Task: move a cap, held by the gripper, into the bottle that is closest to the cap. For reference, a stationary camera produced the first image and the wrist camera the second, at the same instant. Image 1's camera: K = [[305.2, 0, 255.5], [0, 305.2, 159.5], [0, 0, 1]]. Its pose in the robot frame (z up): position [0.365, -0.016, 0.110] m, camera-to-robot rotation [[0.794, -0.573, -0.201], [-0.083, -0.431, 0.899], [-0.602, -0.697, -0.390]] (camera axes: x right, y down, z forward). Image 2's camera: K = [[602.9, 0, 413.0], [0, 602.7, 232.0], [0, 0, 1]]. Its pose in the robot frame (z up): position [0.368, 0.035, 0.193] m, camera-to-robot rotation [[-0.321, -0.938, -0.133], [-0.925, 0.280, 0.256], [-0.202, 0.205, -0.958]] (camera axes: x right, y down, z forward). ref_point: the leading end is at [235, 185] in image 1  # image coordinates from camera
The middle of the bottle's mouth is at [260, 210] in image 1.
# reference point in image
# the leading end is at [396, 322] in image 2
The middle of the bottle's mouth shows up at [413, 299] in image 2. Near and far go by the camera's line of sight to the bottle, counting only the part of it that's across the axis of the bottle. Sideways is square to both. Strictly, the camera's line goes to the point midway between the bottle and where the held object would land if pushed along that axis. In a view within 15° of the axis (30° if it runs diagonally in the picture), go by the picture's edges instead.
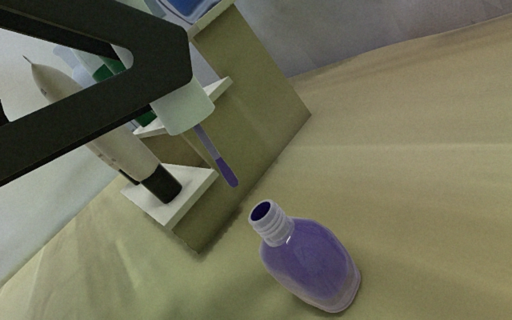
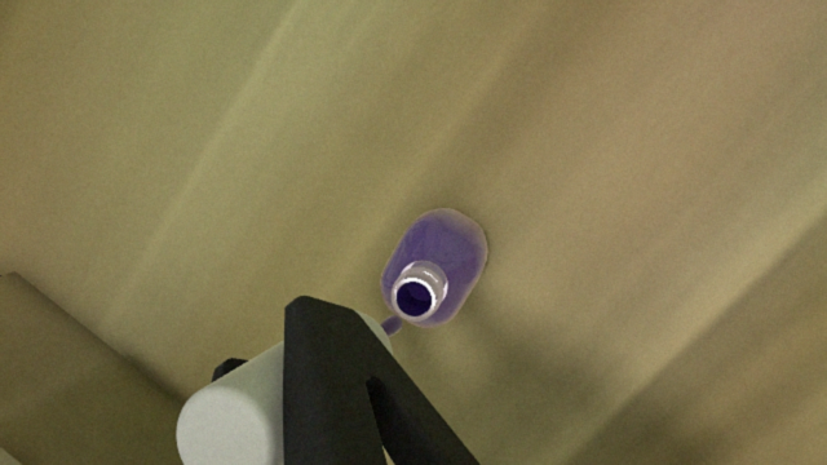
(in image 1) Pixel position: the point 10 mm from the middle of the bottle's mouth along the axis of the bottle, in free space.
[243, 193]

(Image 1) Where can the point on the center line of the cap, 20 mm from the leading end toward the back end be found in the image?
[205, 140]

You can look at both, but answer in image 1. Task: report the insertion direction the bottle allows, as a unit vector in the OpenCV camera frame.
[0.60, 0.70, 0.39]

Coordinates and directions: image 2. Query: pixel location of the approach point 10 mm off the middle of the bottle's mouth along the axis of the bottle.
[405, 312]

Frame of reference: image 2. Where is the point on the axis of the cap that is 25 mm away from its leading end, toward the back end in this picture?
[355, 350]

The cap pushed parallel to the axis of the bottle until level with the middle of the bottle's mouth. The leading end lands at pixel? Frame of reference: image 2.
[408, 303]

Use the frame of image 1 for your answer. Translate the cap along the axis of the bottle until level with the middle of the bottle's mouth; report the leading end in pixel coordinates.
[258, 209]

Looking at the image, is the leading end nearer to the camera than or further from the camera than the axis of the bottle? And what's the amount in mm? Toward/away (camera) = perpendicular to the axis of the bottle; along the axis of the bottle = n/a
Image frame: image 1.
1.8 mm further

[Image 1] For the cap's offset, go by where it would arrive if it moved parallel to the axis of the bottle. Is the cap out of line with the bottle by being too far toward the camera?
No

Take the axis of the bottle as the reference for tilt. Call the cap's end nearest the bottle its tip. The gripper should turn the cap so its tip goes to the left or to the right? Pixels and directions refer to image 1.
So the tip goes to the right.

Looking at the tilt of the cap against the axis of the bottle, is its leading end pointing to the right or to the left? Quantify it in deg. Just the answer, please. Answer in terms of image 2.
5° right
